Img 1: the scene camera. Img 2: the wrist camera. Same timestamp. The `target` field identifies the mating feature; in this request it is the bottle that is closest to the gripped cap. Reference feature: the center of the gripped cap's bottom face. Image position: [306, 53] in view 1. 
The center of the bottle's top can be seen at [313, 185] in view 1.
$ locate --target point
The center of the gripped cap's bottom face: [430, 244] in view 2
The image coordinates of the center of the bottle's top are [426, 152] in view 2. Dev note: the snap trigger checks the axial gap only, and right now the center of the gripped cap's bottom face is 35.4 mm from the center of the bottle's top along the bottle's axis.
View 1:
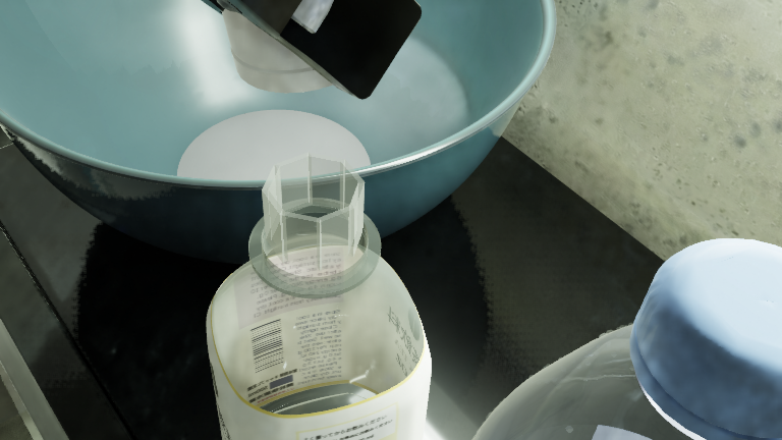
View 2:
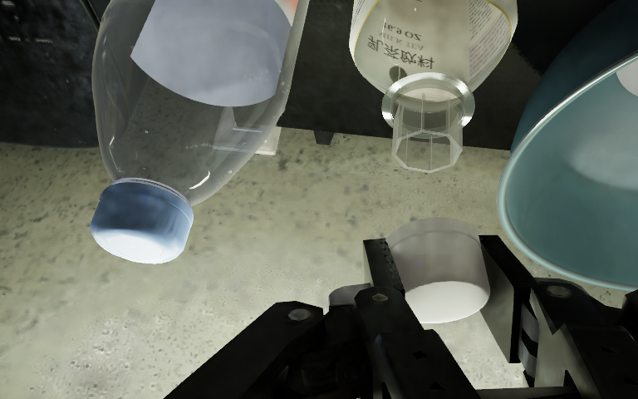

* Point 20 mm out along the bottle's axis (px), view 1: [312, 118]
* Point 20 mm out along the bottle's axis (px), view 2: [424, 201]
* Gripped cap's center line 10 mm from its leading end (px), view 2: [435, 273]
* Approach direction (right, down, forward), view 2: [0.13, -0.84, 0.53]
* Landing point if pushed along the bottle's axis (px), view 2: [432, 153]
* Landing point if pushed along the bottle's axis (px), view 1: [309, 180]
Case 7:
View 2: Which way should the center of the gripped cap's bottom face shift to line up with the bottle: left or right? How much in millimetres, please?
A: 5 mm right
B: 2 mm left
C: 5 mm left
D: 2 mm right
B
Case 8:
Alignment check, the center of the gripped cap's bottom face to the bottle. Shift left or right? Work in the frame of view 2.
Left
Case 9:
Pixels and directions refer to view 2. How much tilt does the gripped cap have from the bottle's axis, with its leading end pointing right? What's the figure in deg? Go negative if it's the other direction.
-9
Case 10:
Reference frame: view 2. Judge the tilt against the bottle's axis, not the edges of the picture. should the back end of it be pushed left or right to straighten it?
left
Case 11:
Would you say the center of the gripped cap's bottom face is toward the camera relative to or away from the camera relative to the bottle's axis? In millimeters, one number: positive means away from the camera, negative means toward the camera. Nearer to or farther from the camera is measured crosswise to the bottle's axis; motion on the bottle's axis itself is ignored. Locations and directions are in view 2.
0
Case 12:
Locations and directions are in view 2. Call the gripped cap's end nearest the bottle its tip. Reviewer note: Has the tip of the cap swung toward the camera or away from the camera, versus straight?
The tip has swung 5° away from the camera.
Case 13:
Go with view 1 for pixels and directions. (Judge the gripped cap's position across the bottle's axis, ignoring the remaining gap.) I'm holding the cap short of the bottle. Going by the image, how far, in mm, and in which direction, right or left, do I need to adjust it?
1 mm, right
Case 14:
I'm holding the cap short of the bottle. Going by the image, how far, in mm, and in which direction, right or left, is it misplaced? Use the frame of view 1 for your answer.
1 mm, left
